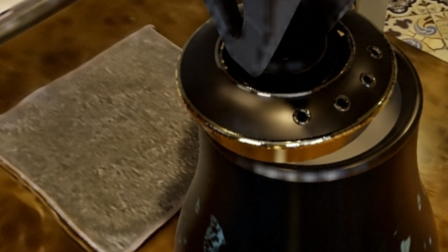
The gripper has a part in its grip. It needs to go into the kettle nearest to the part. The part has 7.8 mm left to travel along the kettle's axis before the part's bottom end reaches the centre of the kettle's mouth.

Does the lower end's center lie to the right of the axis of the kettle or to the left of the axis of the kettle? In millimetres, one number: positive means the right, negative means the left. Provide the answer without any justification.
-8.6
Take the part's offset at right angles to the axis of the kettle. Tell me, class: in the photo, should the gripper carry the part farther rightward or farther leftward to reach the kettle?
It should carry it farther rightward.
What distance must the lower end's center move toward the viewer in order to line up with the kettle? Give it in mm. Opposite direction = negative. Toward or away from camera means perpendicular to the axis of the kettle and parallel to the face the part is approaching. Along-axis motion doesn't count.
-12.0
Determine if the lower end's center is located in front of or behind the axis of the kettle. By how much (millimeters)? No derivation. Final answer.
in front, 12.0 mm
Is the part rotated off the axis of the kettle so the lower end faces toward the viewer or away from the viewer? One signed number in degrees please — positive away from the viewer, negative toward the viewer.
0
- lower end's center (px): [285, 92]
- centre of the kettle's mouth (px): [307, 85]
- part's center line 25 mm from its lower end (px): [284, 39]
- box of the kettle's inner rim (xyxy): [204, 21, 413, 165]
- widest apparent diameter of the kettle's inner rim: 209 px
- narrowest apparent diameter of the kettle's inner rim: 144 px
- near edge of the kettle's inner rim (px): [308, 167]
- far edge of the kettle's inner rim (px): [306, 20]
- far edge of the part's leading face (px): [286, 33]
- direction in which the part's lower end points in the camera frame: [0.07, 0.60, 0.80]
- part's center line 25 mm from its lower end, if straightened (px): [284, 39]
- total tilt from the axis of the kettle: 0°
